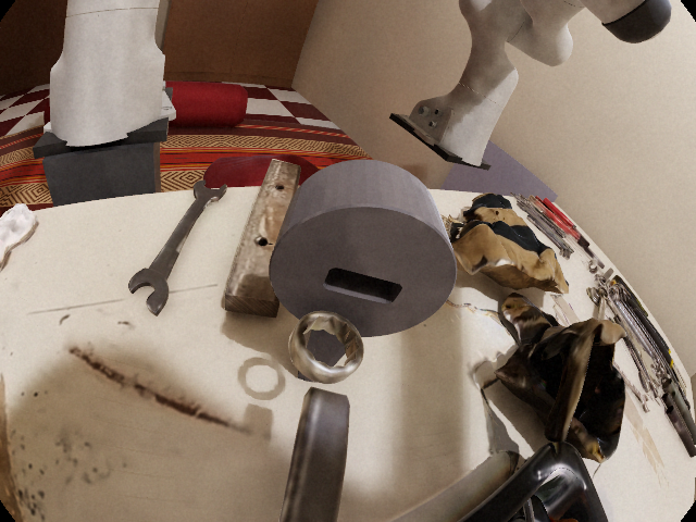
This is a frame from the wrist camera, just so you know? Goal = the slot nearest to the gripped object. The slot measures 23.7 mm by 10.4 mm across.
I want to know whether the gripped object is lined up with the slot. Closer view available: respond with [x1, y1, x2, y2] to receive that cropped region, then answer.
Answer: [150, 152, 520, 522]
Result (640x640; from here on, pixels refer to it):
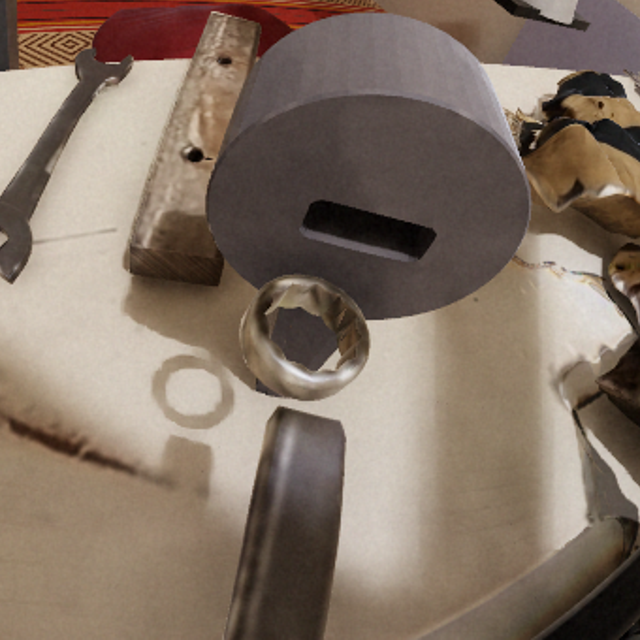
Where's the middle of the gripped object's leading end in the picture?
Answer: (314, 286)
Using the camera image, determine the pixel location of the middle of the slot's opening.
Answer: (368, 233)
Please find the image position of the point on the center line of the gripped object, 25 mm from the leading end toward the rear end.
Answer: (290, 410)
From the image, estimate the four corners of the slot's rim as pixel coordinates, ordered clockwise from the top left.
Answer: (313, 196), (441, 230), (416, 264), (296, 235)
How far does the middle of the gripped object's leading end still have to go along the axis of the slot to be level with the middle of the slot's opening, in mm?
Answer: 5 mm
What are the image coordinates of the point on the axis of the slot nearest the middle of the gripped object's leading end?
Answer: (368, 256)
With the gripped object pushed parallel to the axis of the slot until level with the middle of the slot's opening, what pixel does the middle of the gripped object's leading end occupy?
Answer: (316, 264)
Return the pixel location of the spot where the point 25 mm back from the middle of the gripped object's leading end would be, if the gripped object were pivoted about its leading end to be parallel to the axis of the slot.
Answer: (304, 412)
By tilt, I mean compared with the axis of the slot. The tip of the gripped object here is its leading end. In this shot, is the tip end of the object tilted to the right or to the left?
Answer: It's tilted to the right.
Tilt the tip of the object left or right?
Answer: Left
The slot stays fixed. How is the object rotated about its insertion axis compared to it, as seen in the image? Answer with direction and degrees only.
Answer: clockwise 5 degrees
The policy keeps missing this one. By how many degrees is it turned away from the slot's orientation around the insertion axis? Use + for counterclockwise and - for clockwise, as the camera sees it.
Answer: -5°
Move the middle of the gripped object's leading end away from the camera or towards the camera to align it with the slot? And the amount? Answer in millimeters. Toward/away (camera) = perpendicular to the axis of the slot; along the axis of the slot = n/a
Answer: 9 mm towards
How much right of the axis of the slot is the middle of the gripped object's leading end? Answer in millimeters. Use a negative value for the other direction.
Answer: -9
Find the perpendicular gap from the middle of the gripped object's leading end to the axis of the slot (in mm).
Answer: 13
